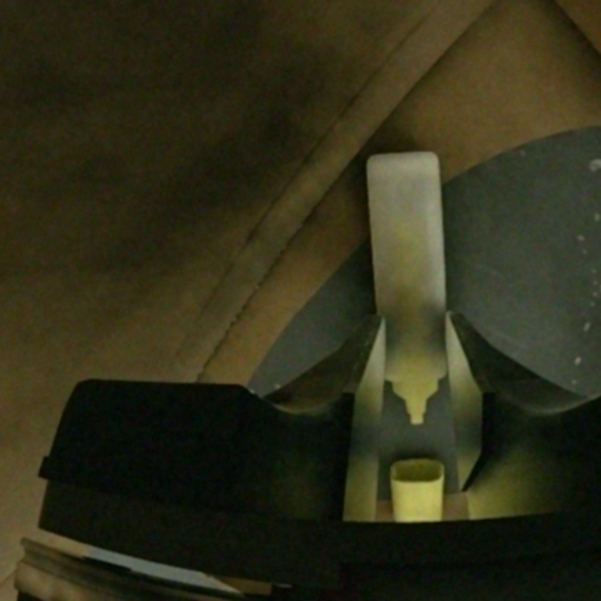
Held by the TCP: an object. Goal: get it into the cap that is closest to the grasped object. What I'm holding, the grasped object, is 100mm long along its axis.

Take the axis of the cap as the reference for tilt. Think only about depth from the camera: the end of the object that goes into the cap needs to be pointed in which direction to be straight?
Away from the camera
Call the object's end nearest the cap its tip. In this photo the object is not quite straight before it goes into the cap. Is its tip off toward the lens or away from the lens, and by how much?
Toward the lens, 3°
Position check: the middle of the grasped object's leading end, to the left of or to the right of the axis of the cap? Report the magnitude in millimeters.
0 mm
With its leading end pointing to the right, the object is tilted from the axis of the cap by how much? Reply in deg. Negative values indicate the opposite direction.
1
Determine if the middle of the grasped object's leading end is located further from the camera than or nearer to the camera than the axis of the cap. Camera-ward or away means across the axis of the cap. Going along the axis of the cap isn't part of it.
nearer
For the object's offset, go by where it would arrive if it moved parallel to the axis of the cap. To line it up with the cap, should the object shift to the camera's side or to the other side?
the other side
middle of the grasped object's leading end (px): (416, 422)
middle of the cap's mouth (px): (416, 470)
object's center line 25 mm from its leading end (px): (414, 366)
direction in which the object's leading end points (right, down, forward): [0.07, 0.94, 0.33]
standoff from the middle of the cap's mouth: 35 mm
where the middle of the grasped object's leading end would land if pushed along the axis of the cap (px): (418, 484)
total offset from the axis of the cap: 9 mm
